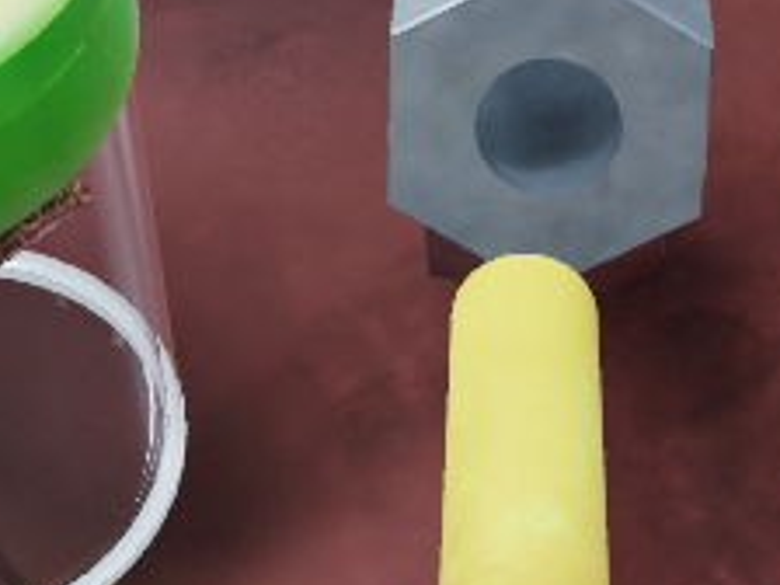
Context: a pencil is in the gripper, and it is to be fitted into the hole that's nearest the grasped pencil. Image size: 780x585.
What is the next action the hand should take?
Shift the pencil 1.5 mm to the right. Then guide it straight in.
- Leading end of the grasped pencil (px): x=524, y=319
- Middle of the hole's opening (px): x=548, y=127
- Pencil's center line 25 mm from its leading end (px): x=524, y=518
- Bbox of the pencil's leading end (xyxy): [452, 253, 597, 383]
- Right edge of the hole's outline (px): x=622, y=128
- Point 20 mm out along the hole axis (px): x=548, y=240
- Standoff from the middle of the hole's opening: 32.2 mm
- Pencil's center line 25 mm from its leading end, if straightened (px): x=521, y=509
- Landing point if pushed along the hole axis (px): x=527, y=128
